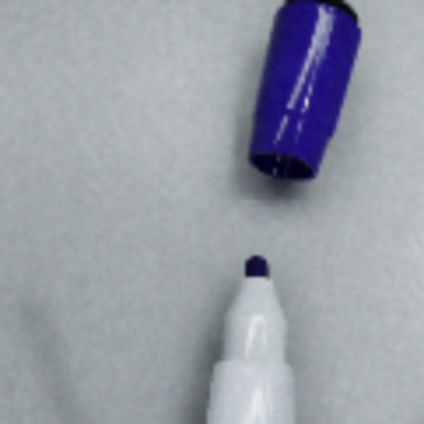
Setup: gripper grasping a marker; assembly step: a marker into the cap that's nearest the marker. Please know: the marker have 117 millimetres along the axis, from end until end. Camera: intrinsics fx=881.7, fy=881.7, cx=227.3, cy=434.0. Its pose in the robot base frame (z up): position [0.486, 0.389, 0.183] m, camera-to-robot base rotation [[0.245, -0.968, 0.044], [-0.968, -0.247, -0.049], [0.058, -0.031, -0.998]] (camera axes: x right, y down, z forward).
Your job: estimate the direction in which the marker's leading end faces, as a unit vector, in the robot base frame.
[0.98, 0.20, -0.10]
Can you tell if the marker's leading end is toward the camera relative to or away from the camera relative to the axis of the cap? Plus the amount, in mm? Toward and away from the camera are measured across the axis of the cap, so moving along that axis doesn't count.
toward, 2.0 mm
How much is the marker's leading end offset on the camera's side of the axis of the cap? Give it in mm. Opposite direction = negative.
2.0
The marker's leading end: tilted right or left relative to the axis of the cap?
left
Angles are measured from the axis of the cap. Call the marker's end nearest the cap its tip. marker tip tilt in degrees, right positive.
-12
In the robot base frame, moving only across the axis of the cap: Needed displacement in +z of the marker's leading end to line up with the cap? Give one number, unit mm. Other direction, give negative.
-2.0
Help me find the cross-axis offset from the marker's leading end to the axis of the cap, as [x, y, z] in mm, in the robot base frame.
[0.0, -0.6, -2.0]
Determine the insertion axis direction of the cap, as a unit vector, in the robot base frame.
[1.00, 0.00, 0.00]
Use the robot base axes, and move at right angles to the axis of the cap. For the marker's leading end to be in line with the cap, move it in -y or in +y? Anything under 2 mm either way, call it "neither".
neither
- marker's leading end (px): [256, 257]
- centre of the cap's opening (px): [282, 166]
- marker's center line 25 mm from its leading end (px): [251, 382]
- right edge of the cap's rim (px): [312, 174]
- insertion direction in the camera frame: [0.25, -0.97, 0.05]
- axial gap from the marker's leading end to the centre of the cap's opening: 19.5 mm
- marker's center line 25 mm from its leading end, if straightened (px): [225, 380]
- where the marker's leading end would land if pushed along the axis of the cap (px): [280, 162]
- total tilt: 13°
